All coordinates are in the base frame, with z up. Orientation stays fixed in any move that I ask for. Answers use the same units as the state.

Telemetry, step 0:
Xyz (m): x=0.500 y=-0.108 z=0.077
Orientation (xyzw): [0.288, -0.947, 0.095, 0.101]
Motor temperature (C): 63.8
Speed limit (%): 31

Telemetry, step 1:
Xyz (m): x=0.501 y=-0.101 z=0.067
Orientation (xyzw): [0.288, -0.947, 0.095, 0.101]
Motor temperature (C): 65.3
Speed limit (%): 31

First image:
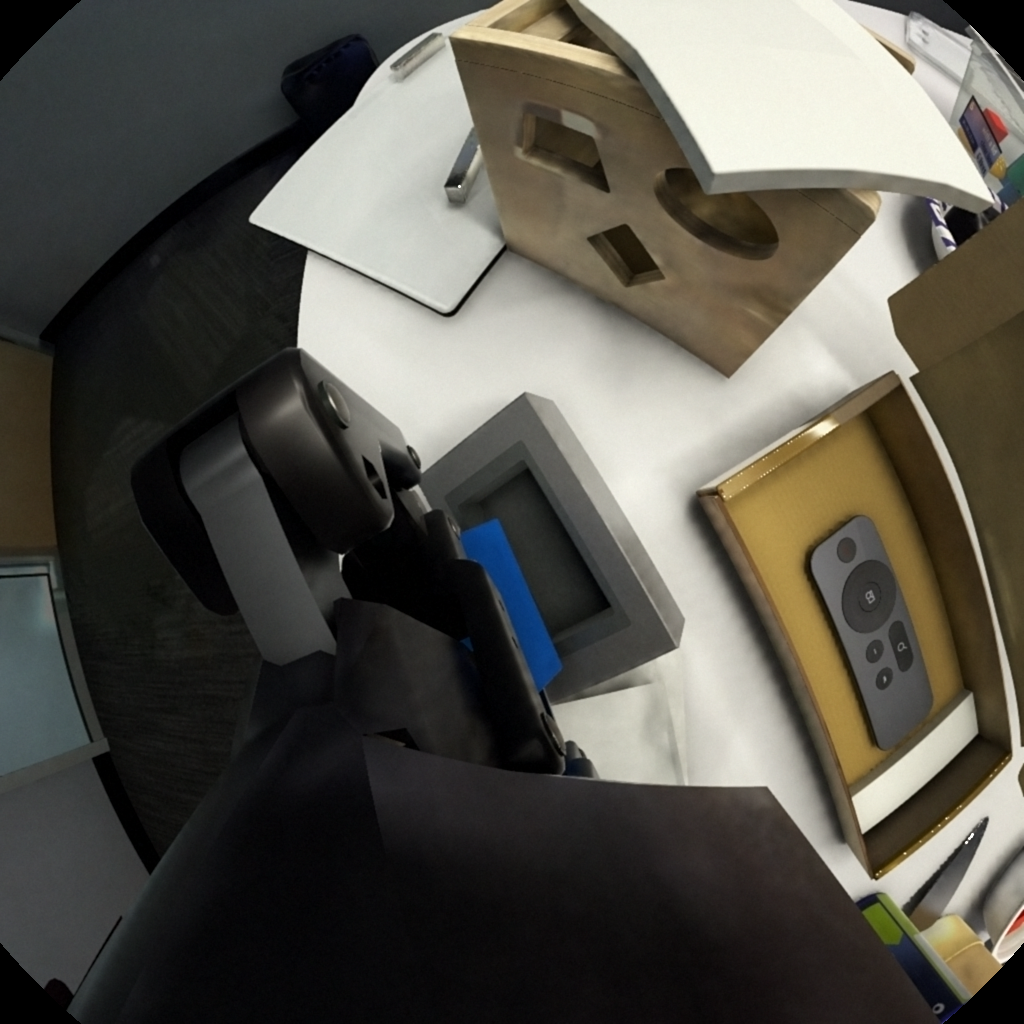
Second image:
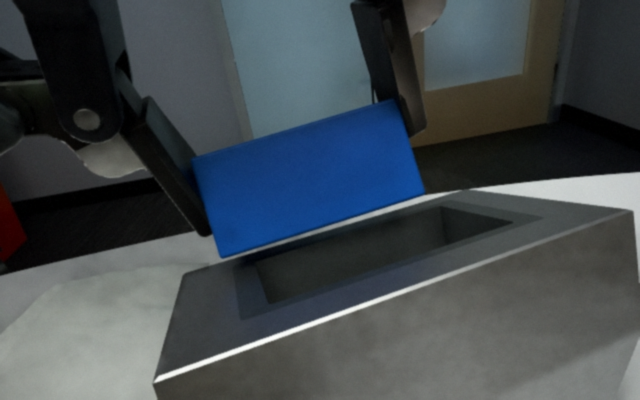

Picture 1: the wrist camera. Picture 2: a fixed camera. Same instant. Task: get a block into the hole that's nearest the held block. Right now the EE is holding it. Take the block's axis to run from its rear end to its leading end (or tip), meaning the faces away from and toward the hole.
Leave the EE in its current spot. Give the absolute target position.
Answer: x=0.501 y=-0.101 z=0.067
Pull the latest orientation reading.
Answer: [0.288, -0.947, 0.095, 0.101]
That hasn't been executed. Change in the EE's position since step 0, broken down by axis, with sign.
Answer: x=0.001 y=0.007 z=-0.010
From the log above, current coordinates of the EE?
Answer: x=0.501 y=-0.101 z=0.067
